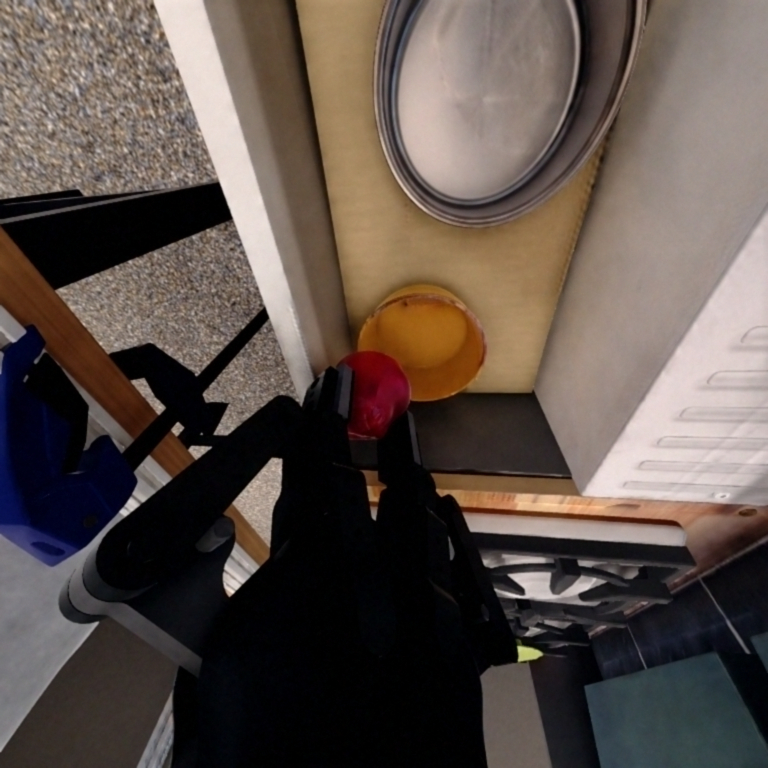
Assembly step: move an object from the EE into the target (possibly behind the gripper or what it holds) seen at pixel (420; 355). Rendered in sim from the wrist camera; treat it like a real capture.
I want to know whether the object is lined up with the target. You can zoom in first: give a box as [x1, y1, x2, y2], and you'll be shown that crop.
[270, 200, 590, 520]
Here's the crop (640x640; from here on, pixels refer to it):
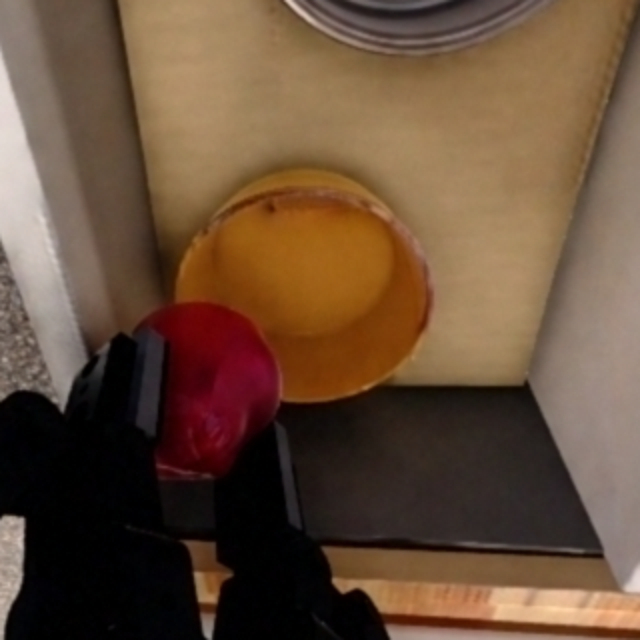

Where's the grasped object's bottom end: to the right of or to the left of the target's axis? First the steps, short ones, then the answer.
Leading end at (200, 362), target at (301, 310)
Gap along the axis ≈ 27.0 mm
Pushed straight in, it lands at (212, 311)
Its miss has a component of 88.2 px to the left
Scale that way ≈ 3.07 px/mm
Offset = 88.2 / 3.07 = 28.7 mm
Answer: Left

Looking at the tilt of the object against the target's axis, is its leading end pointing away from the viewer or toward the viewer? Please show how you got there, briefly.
If it were straight, the object would be seen about 41° from end-on
It's seen about 35° from end-on
Its rear end leans 41 - 35 = 6° toward the viewer, so its leading end points away from the viewer
Answer: Away

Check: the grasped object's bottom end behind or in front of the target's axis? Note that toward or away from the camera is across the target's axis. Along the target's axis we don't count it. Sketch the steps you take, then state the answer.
Leading end at (200, 362), target at (301, 310)
Gap along the axis ≈ 27.0 mm
Pushed straight in, it lands at (212, 311)
Its miss has a component of 10.6 px away from the viewer
Scale that way ≈ 2.54 px/mm
Offset = 10.6 / 2.54 = 4.2 mm
Answer: Behind
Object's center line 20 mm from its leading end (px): (189, 405)
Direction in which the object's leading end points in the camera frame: [0.11, -0.57, 0.82]
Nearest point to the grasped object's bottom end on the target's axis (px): (300, 363)
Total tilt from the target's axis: 5°
